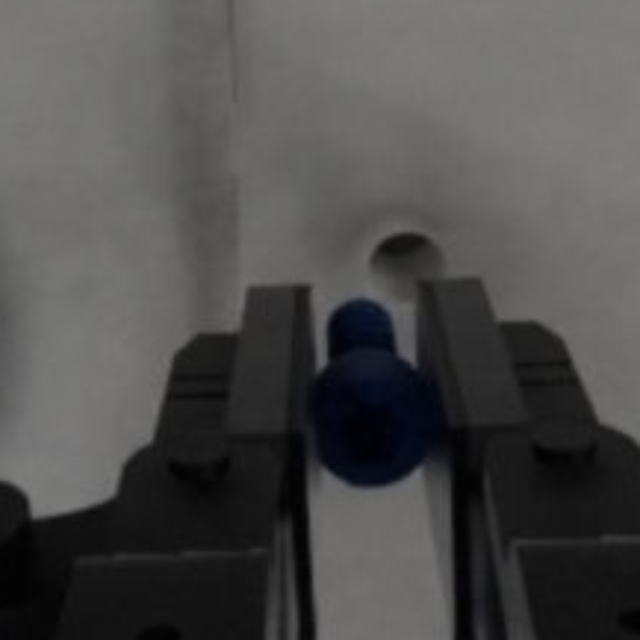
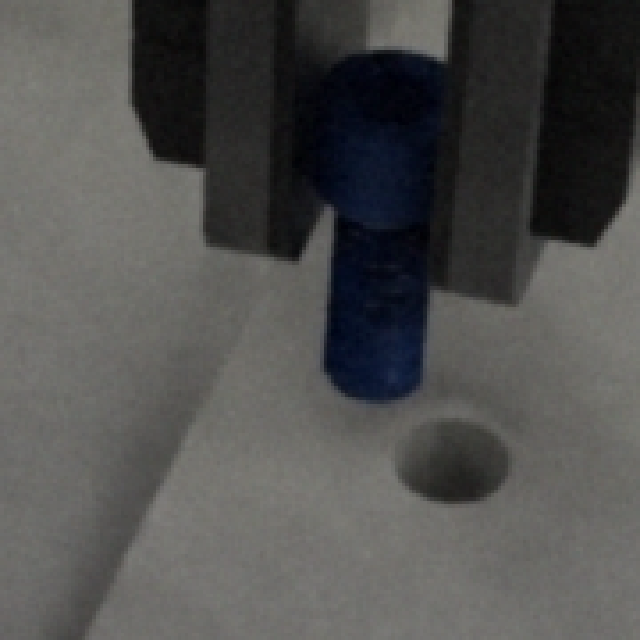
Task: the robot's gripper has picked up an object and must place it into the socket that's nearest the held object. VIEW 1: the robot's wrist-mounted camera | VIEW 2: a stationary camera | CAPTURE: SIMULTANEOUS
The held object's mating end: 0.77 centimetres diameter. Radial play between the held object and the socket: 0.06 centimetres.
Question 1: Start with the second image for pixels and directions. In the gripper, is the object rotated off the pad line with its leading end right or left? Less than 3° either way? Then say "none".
none

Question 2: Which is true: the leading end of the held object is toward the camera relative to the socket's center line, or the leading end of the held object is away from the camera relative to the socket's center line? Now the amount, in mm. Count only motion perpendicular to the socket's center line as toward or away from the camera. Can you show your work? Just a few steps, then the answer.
The second image: leading end at [371, 372], socket at [451, 459]
The first image: leading end at [359, 329], socket at [406, 268]
Let g be the gap along the axis, d the offset away from the second image's camera, and s the offset to the right in the second image
s ≈ -6.7 mm
In the second image it looks 6.1 mm out along the axis: 0.71 g + 0.7 d + 0.01 s = 6.1
In the first image it looks 5.8 mm out along the axis: 0.44 g - 0.9 d - 0.05 s = 5.8
Solving: g = 9.9 mm, d = -1.2 mm
So: Toward, 1.2 mm

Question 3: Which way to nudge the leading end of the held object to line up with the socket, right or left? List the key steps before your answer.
Leading end at [371, 372], socket at [451, 459]
Gap along the axis ≈ 10.0 mm
Pushed straight in, it lands at [365, 463]
Its miss has a component of 85.9 px left
Scale that way ≈ 12.76 px/mm
Offset = 85.9 / 12.76 = 6.7 mm
So: Right

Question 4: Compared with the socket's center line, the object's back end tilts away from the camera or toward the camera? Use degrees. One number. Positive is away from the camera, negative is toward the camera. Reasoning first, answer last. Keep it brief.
Leading end at [371, 372]
20 mm back along its center line: [390, 165]
If it were straight, that would be at [386, 179]
The difference has a component of 14.7 px away from the camera
At about 8.99 px/mm, that's 14.7 / 8.99 = 1.6 mm
Its back end leans asin(1.6 / 20) = 5° that way, so its leading end points toward the camera
So: 5

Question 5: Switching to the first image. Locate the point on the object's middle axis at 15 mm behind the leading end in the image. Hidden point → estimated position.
[366, 384]

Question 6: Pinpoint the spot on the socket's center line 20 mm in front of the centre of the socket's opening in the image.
[422, 347]

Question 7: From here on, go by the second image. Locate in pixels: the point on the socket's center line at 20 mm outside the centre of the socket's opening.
[468, 272]

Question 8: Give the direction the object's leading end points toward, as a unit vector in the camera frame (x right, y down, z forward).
[-0.09, 0.78, 0.63]

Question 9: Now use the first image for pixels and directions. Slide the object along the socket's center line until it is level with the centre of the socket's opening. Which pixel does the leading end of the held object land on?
[354, 291]

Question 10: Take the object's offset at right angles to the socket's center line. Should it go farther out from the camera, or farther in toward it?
Farther in toward the camera, 1.9 mm.

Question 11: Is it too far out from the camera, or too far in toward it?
Too far out from the camera, 1.9 mm.
